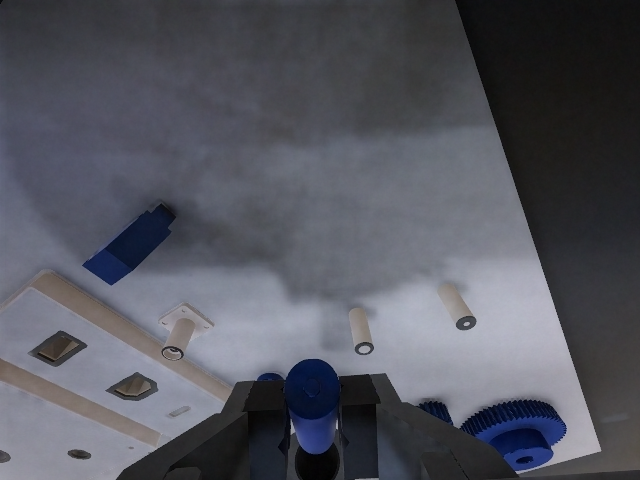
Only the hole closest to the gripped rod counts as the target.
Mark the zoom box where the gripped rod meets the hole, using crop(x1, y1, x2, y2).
crop(220, 290, 410, 480)
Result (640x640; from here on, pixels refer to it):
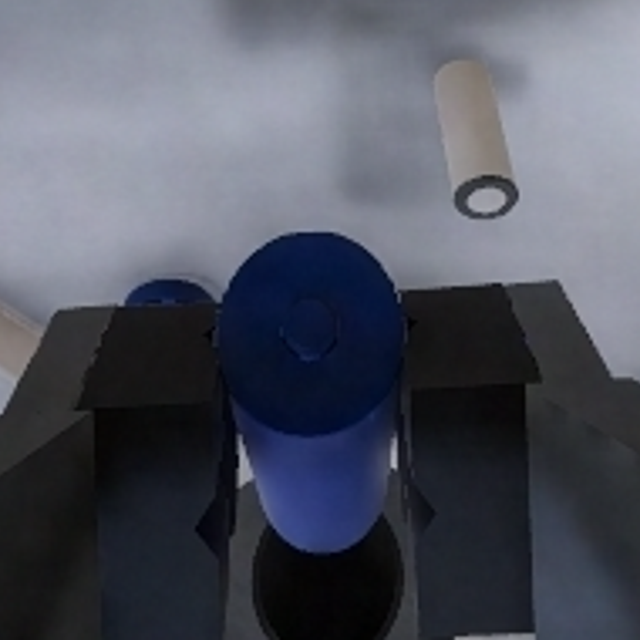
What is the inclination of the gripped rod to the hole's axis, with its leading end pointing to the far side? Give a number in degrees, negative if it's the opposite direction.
14
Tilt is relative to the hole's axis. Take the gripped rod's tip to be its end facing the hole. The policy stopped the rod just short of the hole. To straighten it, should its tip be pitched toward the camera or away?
Its tip should be pitched toward the camera.
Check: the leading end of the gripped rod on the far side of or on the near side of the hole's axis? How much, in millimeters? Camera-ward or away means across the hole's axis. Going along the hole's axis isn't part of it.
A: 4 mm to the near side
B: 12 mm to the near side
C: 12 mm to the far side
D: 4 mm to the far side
D
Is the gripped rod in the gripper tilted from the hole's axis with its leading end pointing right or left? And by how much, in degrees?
0 degrees
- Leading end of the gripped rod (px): (323, 473)
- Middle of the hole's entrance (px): (327, 572)
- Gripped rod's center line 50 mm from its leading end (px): (312, 323)
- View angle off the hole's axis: 21 degrees
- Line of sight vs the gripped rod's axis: 11 degrees
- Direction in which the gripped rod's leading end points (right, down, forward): [0.01, 0.70, 0.71]
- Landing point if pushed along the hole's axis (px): (328, 533)
